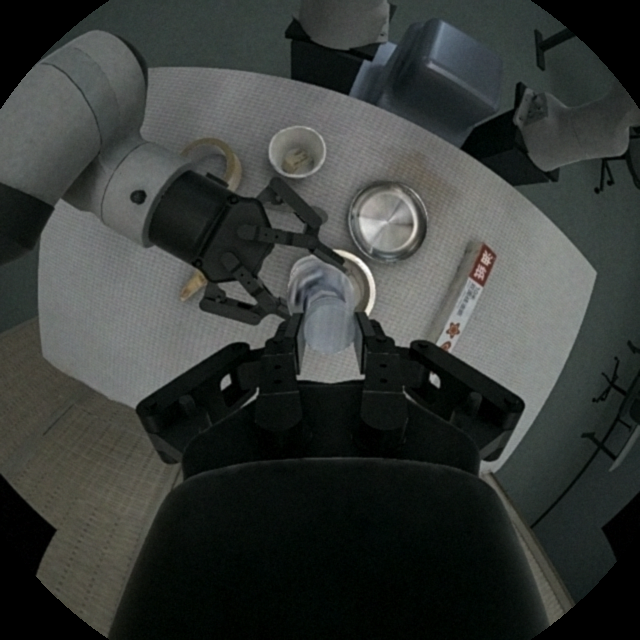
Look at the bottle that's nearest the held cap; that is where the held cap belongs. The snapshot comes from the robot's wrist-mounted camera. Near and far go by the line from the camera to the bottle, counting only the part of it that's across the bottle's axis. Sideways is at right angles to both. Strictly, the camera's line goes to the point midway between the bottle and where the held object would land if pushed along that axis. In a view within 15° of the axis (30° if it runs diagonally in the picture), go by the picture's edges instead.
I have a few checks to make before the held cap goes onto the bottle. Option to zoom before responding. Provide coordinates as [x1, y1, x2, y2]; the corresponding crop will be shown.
[280, 260, 380, 360]
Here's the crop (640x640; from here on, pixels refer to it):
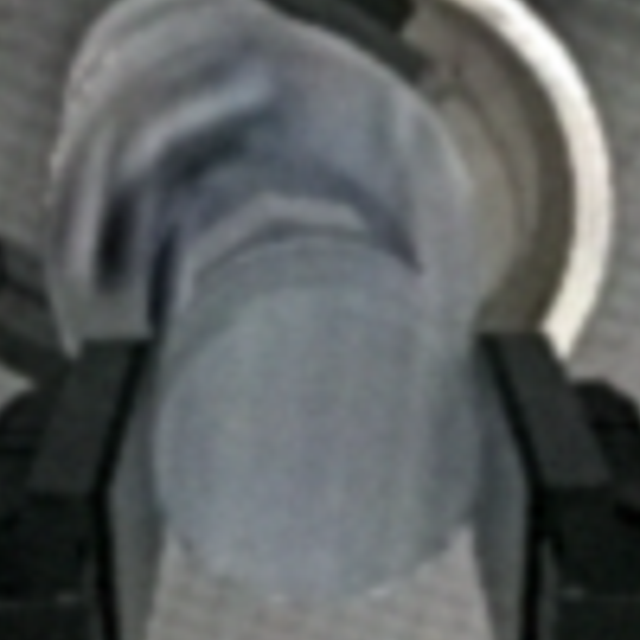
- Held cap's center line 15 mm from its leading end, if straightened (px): (335, 442)
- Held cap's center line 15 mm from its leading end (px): (317, 451)
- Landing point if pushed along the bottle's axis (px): (301, 359)
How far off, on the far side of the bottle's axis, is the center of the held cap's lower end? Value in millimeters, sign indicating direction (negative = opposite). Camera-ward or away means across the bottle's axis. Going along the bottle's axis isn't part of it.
2.4
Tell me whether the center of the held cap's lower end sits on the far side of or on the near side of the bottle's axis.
Far side
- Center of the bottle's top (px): (300, 335)
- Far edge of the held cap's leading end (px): (370, 524)
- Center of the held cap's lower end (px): (314, 391)
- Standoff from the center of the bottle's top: 11.2 mm
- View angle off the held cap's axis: 21.3°
